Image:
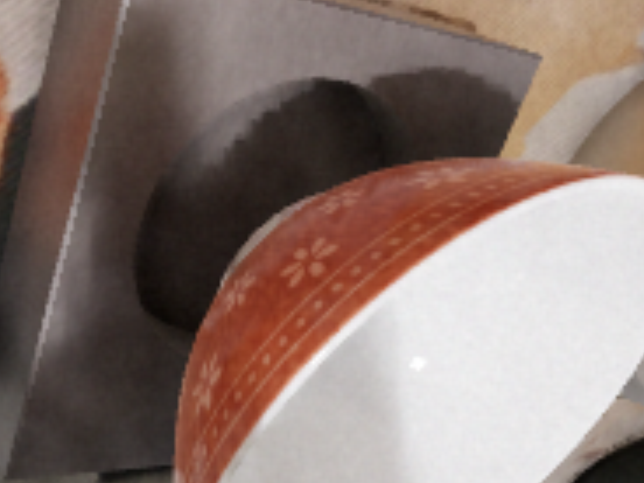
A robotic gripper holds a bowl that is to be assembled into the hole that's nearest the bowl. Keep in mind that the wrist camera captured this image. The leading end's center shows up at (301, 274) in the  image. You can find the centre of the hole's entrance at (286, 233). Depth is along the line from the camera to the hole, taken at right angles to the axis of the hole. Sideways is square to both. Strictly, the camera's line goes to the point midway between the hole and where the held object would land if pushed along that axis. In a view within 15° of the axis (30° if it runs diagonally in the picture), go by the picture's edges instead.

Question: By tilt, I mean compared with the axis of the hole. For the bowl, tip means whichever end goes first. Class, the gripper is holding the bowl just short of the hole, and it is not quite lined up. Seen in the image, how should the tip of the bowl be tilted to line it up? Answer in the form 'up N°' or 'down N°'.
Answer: down 2°
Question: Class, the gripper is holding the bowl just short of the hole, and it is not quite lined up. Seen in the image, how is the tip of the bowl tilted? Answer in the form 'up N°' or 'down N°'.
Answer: up 2°
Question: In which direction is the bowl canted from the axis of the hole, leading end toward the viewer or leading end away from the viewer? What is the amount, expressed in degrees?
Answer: toward, 9°
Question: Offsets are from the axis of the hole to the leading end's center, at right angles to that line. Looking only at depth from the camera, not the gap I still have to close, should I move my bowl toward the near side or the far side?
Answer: Toward the near side.
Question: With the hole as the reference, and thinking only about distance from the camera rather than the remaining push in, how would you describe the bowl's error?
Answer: Further from the camera than the target
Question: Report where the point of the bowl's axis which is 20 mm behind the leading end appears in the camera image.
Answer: (357, 333)
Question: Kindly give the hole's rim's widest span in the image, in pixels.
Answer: 325 px
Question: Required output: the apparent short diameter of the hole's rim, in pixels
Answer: 241 px
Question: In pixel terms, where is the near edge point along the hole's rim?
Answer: (189, 139)
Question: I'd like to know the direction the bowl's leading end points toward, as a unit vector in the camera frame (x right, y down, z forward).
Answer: [-0.46, -0.51, 0.73]
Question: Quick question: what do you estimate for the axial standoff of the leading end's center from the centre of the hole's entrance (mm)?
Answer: 4.6 mm
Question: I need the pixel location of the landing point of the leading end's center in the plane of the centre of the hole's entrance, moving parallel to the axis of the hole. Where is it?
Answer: (290, 264)
